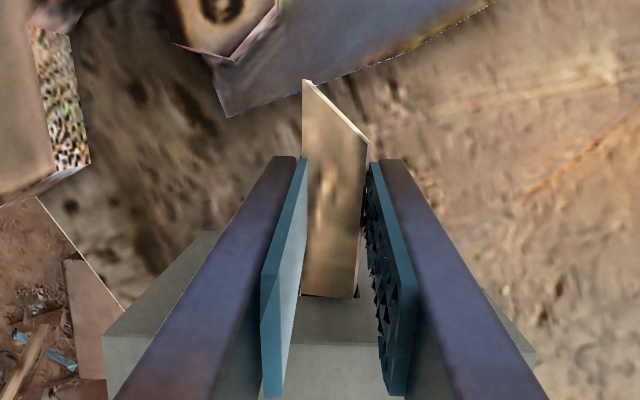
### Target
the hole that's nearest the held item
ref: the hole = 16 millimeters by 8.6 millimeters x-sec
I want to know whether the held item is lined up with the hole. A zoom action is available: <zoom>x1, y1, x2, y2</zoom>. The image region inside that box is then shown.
<zoom>170, 60, 490, 380</zoom>
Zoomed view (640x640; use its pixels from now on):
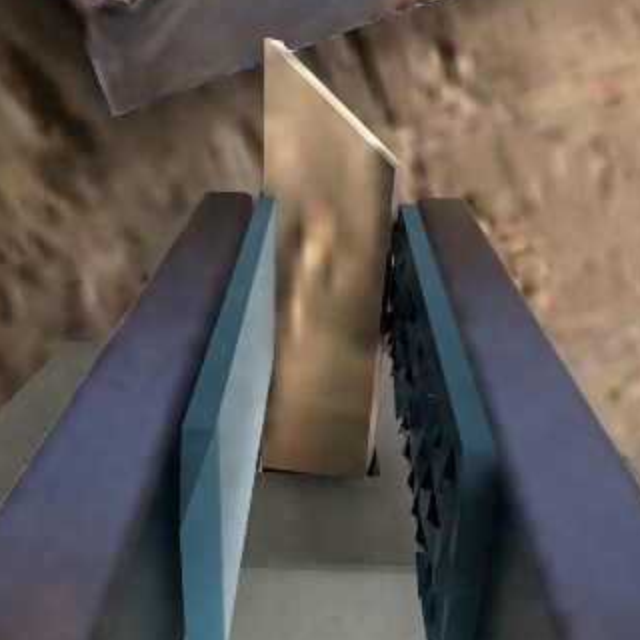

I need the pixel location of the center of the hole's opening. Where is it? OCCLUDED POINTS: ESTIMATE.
[319, 459]

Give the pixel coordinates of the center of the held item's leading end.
[317, 462]

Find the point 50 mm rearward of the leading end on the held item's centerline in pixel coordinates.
[336, 70]

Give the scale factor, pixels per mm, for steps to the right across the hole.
7.3

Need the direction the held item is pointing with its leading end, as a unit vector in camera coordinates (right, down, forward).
[-0.04, 0.97, 0.24]

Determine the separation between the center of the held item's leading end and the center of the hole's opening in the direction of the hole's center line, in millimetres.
1 mm

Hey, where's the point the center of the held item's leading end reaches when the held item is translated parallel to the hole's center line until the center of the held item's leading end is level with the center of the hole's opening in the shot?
[317, 471]

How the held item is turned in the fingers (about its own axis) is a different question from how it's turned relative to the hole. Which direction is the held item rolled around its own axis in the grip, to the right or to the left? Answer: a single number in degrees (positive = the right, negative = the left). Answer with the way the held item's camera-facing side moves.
-11

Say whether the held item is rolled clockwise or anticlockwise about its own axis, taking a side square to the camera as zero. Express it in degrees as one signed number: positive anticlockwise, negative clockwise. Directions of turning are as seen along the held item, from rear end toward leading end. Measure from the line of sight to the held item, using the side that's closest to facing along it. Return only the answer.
-11

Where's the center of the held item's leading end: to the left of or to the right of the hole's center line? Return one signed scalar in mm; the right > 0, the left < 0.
0

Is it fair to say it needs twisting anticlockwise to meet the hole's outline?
Yes

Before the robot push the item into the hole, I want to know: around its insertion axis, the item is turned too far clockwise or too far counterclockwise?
Too far clockwise
